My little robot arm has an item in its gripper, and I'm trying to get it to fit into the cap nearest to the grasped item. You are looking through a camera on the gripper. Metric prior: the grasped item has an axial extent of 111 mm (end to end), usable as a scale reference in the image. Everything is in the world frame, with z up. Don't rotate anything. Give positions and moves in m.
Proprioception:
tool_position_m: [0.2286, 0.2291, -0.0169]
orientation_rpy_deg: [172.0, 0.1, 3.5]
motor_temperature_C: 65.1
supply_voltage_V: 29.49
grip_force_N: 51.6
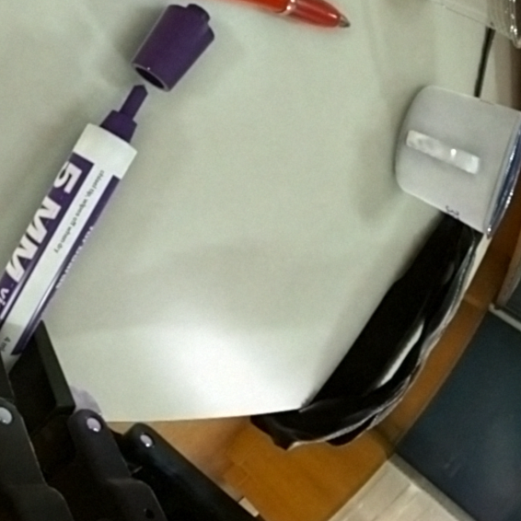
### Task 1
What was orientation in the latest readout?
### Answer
[172.0, 0.1, 3.5]
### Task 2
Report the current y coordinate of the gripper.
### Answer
0.2291
